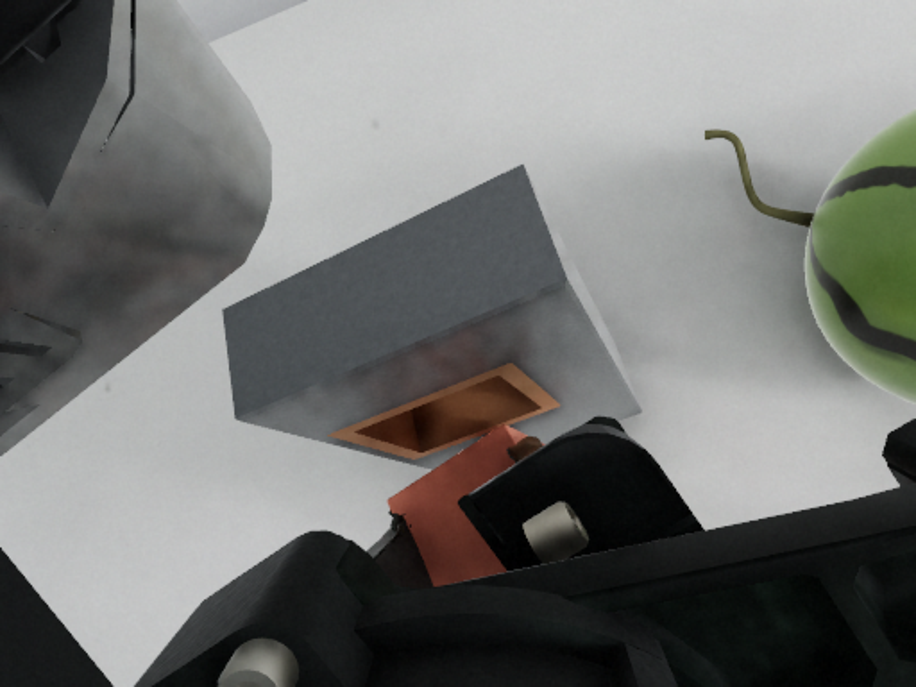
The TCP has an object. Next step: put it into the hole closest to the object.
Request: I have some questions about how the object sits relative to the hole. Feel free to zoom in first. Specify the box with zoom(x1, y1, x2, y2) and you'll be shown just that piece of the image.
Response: zoom(270, 270, 580, 580)
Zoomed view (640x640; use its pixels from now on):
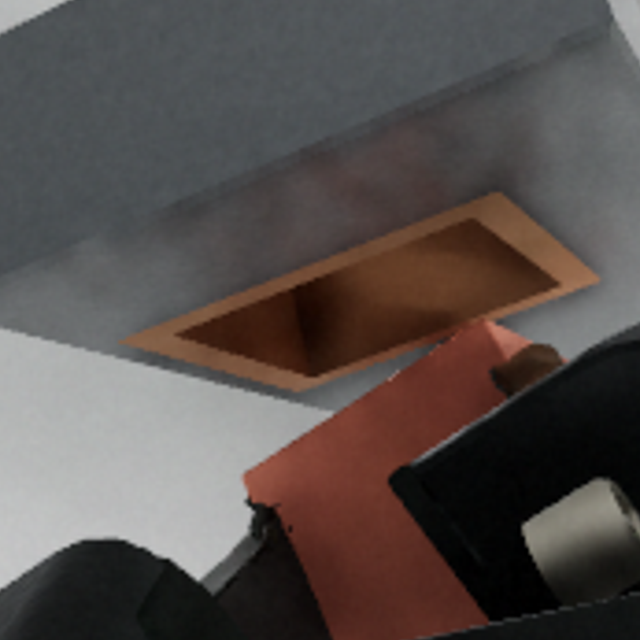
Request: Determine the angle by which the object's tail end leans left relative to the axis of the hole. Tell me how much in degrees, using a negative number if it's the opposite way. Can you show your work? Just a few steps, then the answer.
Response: Leading end at (415, 411)
10 mm back along its center line: (452, 483)
If it were straight, that would be at (437, 490)
The difference has a component of 16.4 px right
At about 8.18 px/mm, that's 16.4 / 8.18 = 2.0 mm
Its tail end leans asin(2.0 / 10) = 12° that way, so its leading end points left
Final answer: -12
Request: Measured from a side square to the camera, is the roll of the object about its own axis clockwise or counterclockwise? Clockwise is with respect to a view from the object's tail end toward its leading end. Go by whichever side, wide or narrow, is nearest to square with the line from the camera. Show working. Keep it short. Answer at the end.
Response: Across its leading end, its midline runs from (305, 482) to (530, 338)
Square to the camera, that would run from (292, 477) to (537, 347)
So it's rolled about 17° counterclockwise
Final answer: Counterclockwise
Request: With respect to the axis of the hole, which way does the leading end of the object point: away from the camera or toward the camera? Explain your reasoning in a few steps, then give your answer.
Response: If it were straight, the object would be seen about 78° from end-on
It's seen about 74° from end-on
Its tail end leans 78 - 74 = 4° toward the camera, so its leading end points away from the camera
Final answer: Away
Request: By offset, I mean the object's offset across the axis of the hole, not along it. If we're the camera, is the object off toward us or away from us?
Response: away from us
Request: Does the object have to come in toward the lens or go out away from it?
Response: in
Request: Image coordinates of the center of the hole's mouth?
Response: (381, 308)
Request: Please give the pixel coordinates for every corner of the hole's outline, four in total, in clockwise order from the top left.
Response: (169, 335), (473, 216), (563, 285), (312, 378)
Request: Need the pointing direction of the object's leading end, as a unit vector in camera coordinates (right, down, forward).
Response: [-0.44, -0.78, 0.45]
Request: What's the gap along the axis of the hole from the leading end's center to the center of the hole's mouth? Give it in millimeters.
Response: 9.9 mm
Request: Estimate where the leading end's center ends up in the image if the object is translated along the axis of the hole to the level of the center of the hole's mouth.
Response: (395, 337)
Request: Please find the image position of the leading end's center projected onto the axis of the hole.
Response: (403, 388)
